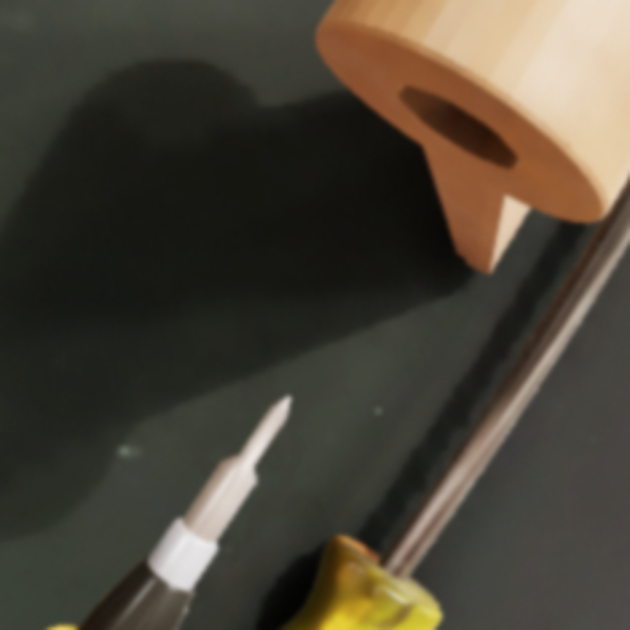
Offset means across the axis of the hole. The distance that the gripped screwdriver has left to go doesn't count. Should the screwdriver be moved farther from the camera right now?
No
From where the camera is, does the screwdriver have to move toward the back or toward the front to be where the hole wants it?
front
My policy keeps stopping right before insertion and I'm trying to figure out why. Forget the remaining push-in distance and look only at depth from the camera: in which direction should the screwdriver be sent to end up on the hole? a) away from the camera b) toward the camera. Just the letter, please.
b
